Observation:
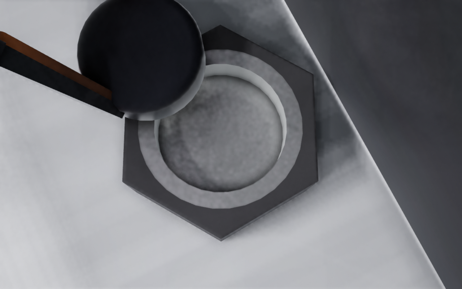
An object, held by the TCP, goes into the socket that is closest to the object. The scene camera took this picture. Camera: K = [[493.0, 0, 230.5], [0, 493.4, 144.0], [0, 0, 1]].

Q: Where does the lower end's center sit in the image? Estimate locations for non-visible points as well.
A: (147, 64)
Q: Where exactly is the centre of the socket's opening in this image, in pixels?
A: (220, 126)
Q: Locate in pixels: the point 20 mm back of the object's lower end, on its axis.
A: (137, 47)
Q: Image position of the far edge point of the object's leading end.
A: (135, 9)
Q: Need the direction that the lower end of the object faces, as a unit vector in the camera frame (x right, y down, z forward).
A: [0.01, 0.12, 0.99]
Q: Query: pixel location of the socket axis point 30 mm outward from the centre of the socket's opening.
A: (220, 101)
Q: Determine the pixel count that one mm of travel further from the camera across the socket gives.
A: 2.6
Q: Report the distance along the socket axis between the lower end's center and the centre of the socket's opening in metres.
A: Can't tell exactly from nearly end-on: roughly 0.0000 to 0.0110 m. A look from the side would help.
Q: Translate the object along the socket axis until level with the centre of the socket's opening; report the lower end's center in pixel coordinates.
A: (149, 68)
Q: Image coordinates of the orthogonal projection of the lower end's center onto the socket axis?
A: (220, 123)
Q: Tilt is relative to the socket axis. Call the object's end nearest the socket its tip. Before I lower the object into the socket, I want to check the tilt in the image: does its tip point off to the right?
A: Yes
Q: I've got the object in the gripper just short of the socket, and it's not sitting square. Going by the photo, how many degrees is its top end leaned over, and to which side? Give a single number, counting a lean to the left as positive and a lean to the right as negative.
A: 2.8°
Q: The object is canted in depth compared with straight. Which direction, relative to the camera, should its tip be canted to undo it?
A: Toward the camera
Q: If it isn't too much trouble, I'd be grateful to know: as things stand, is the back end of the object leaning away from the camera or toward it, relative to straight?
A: Toward
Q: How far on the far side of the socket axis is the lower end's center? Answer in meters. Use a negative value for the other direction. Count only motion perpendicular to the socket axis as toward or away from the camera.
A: +0.0289
